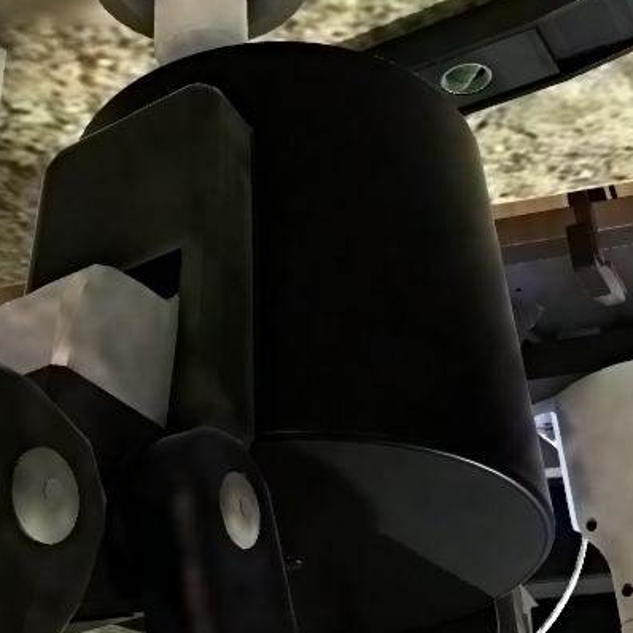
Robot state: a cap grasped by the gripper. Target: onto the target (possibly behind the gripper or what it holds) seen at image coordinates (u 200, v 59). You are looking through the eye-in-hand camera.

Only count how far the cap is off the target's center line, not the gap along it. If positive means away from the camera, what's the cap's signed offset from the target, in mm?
+7 mm
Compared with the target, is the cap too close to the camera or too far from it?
Too far
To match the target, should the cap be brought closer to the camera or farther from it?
Closer
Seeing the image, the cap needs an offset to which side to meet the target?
The left
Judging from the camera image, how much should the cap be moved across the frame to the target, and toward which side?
9 mm toward the left
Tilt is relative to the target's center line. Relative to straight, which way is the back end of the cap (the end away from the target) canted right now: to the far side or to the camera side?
Camera side
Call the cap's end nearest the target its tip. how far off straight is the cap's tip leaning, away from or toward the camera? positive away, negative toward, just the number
+10°
